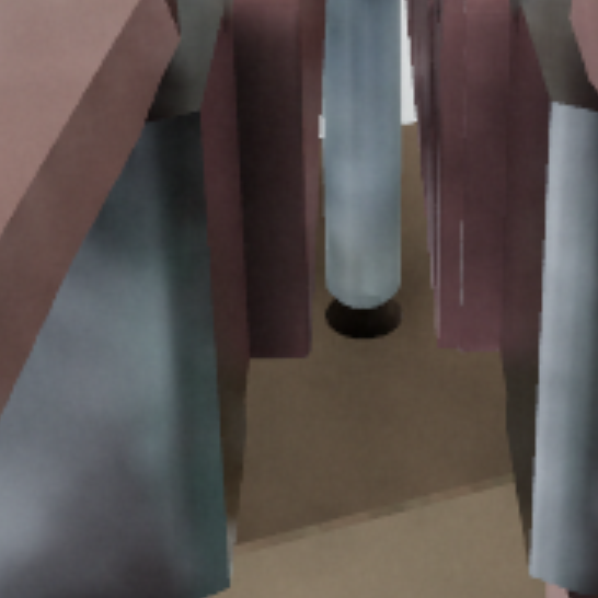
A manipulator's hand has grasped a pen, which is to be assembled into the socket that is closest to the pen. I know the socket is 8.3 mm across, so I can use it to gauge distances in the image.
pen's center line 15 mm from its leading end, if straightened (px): (364, 163)

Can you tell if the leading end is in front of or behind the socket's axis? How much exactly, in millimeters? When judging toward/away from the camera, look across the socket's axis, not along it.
2 mm in front

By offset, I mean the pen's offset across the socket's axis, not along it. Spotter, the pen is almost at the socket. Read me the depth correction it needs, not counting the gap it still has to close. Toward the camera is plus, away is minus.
-2 mm
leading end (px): (363, 289)

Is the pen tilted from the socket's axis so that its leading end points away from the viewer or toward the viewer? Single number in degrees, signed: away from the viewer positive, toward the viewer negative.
4
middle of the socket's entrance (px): (364, 314)
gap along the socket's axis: 5 mm
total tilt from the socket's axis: 4°
